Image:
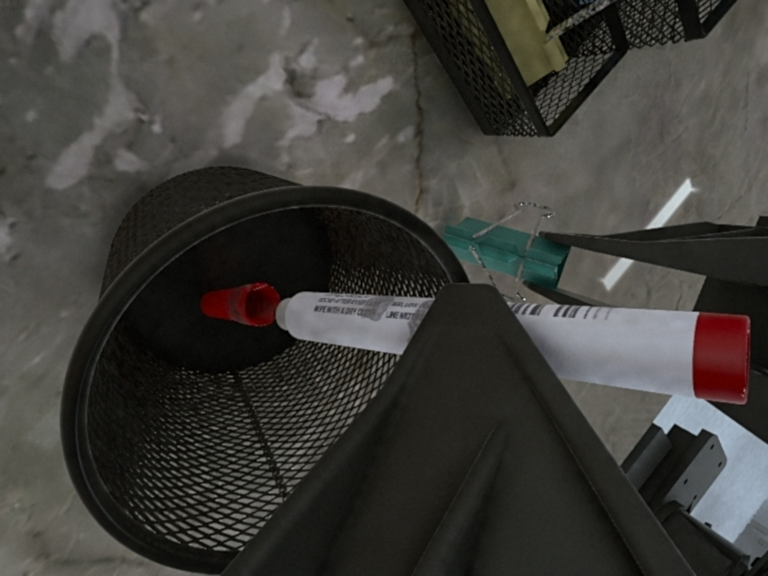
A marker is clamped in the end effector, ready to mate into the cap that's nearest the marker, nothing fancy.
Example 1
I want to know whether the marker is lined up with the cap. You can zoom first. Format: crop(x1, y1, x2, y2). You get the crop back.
crop(200, 240, 340, 380)
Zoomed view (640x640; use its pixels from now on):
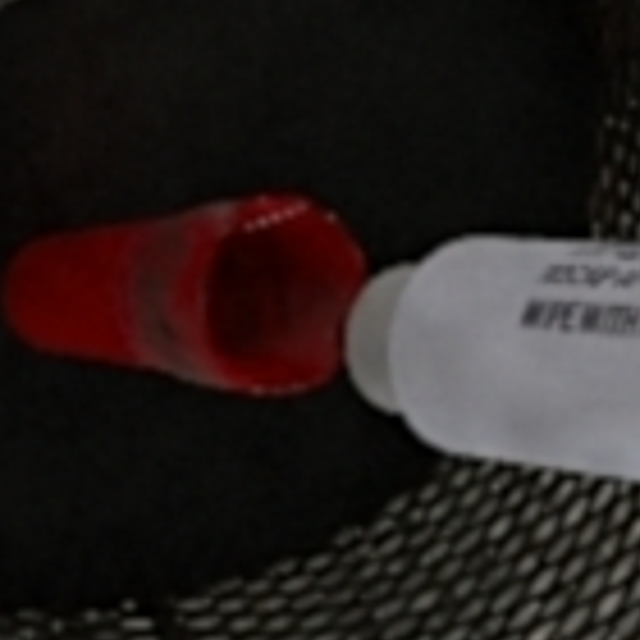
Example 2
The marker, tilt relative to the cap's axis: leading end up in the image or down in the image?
Up
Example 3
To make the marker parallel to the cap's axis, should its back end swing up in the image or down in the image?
Up
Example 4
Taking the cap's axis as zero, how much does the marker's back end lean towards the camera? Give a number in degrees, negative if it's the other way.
-2
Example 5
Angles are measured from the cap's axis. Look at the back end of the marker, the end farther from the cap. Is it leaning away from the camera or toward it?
Away
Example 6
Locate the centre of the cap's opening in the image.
(285, 295)
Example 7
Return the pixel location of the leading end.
(334, 331)
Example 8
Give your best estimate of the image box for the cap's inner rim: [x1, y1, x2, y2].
[206, 208, 360, 382]
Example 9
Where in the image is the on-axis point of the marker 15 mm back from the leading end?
(474, 345)
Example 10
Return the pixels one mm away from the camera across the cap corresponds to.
12.2
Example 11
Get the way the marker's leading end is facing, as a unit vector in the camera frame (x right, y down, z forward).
[-0.76, -0.02, 0.65]
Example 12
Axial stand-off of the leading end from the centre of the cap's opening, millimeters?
6.7 mm
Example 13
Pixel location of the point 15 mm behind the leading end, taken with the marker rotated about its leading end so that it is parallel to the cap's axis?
(469, 336)
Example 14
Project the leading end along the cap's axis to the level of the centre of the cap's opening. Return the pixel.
(280, 329)
